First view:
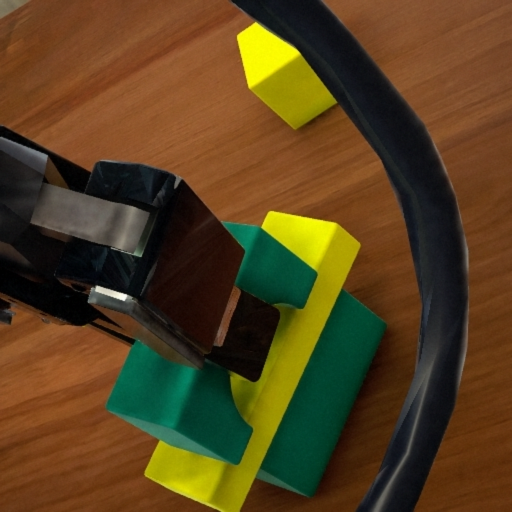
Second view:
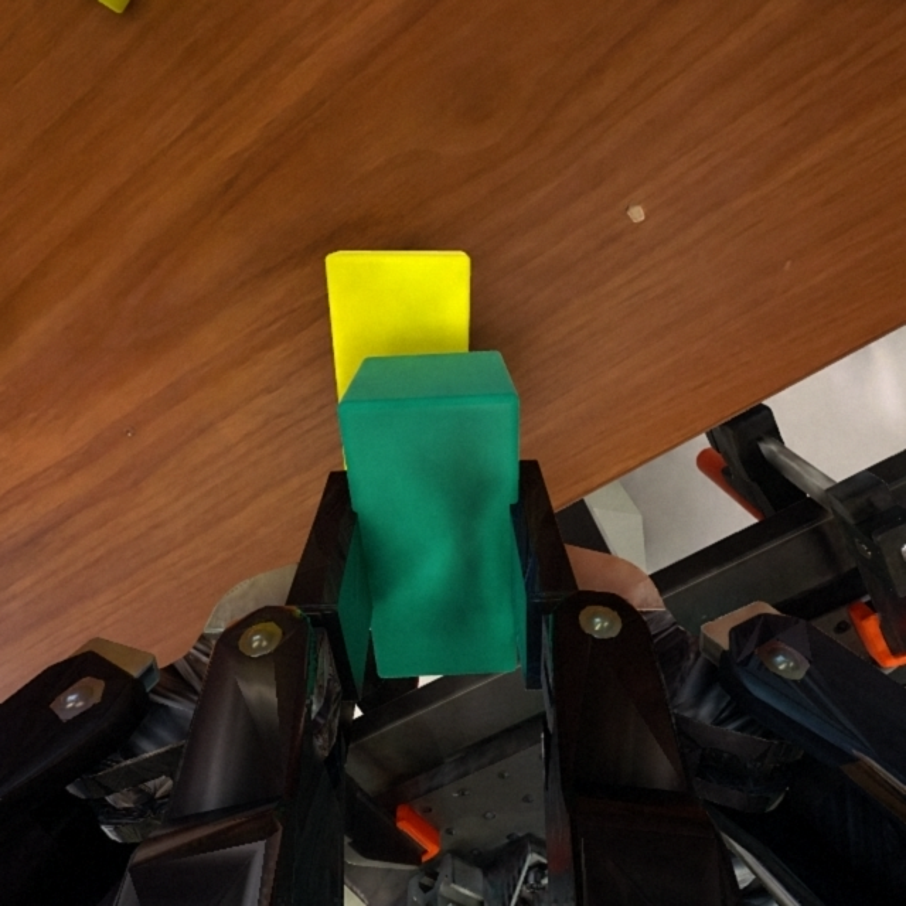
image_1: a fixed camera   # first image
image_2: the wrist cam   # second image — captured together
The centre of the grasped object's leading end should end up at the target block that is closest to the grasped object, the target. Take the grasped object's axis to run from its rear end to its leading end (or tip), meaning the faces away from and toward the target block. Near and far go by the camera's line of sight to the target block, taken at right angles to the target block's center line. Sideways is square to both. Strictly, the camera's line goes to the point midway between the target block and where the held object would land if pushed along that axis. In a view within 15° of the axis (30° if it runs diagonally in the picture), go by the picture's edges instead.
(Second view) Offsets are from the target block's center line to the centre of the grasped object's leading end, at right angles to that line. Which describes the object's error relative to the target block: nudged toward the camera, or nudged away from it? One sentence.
It's nudged away from the camera.
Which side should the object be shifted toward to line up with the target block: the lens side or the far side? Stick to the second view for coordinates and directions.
the lens side
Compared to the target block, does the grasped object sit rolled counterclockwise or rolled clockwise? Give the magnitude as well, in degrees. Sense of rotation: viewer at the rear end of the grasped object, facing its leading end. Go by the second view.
Counterclockwise, 3°
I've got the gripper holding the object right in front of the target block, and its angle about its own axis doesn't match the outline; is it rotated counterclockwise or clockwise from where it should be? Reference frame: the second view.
It's rotated 3° counterclockwise from where it should be.
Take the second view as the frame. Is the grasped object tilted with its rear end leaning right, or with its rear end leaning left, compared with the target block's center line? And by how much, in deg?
0°
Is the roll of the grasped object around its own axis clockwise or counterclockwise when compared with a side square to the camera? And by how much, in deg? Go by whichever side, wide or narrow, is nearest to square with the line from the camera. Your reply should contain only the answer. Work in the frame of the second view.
Counterclockwise, 4°
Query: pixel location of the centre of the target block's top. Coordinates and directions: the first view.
(239, 348)
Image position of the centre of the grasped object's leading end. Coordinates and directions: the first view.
(245, 360)
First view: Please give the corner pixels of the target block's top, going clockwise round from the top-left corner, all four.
(267, 208), (338, 221), (207, 503), (140, 474)
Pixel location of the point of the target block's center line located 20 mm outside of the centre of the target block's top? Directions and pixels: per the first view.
(197, 320)
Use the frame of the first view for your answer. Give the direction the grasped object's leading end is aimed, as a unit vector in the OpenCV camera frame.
[0.59, 0.45, 0.67]
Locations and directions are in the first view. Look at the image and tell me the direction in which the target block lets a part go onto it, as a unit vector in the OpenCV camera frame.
[0.59, 0.45, 0.67]
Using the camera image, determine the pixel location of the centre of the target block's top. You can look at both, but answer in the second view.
(404, 458)
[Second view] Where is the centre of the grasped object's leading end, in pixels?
(440, 479)
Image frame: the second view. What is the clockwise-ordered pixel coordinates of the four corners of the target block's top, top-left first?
(322, 253), (472, 254), (464, 605), (355, 606)
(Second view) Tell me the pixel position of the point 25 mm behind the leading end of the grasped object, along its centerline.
(439, 542)
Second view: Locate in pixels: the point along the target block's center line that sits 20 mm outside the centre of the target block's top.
(398, 501)
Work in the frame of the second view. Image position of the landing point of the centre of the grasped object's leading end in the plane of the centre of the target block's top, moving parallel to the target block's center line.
(440, 472)
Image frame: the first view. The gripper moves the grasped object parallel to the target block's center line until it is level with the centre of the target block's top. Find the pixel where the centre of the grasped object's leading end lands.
(253, 365)
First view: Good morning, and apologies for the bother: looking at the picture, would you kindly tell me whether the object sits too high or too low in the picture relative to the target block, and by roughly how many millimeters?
Too low, by 1.9 mm
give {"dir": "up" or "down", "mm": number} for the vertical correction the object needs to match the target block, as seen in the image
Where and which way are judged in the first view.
{"dir": "up", "mm": 1.9}
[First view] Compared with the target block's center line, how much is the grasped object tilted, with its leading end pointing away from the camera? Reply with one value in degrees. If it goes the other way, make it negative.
0
